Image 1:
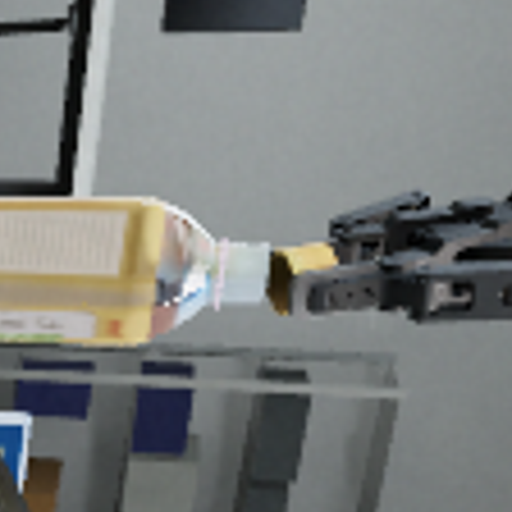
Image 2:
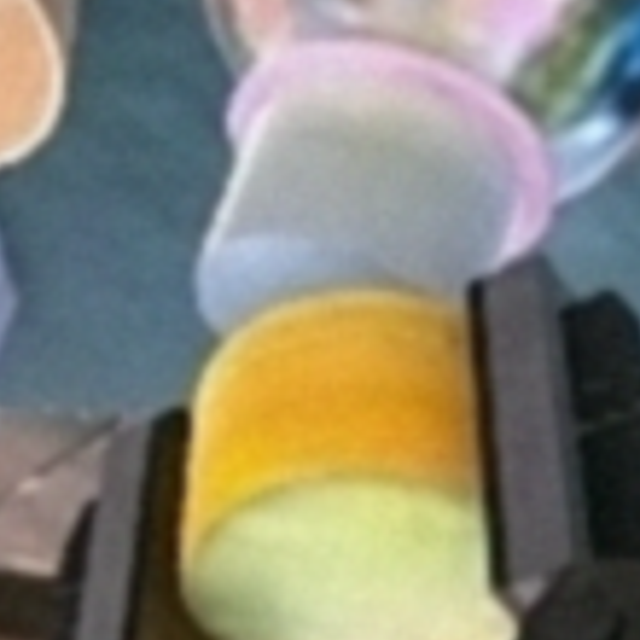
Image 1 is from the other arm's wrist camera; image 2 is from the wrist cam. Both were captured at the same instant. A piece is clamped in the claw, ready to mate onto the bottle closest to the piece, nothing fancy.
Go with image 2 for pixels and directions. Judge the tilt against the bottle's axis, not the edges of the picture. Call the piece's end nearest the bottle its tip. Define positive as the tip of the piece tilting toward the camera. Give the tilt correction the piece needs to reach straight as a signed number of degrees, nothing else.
18

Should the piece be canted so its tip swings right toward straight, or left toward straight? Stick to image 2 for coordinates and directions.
Right

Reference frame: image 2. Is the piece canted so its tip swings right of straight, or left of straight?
Left

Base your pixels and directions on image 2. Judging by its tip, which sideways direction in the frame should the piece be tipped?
Right

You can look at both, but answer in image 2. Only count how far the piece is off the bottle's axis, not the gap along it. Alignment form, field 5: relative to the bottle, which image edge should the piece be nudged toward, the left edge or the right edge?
Left edge
